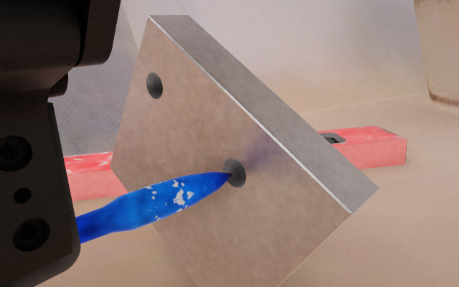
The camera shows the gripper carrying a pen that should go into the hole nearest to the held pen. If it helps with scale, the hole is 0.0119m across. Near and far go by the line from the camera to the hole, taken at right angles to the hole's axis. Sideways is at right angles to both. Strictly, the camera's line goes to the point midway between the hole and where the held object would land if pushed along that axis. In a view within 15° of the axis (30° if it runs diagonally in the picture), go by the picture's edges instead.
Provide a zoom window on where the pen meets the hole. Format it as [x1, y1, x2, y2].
[140, 130, 260, 250]
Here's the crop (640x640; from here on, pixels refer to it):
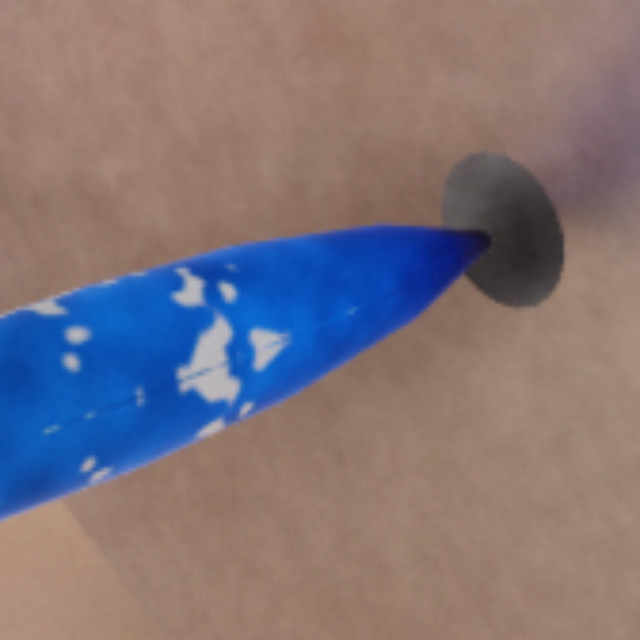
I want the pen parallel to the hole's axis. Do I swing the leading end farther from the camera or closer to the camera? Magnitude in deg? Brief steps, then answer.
If it were straight, the pen would be seen about 48° from end-on
It's seen about 45° from end-on
Its tail end leans 48 - 45 = 3° closer to the camera, so its leading end points farther from the camera
So: closer, 3°
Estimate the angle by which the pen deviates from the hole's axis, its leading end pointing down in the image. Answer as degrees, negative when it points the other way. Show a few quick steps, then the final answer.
Leading end at (484, 239)
30 mm back along its center line: (156, 359)
If it were straight, that would be at (158, 397)
The difference has a component of 35.3 px up in the image
At about 16.51 px/mm, that's 35.3 / 16.51 = 2.1 mm
Its tail end leans asin(2.1 / 30) = 4° that way, so its leading end points down in the image
So: 4
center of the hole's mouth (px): (501, 230)
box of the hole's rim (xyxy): [441, 152, 564, 307]
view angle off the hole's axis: 47°
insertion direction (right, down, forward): [0.67, -0.26, 0.70]
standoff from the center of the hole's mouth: 2.1 mm
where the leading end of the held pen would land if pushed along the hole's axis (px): (503, 230)
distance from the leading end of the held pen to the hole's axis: 0.2 mm
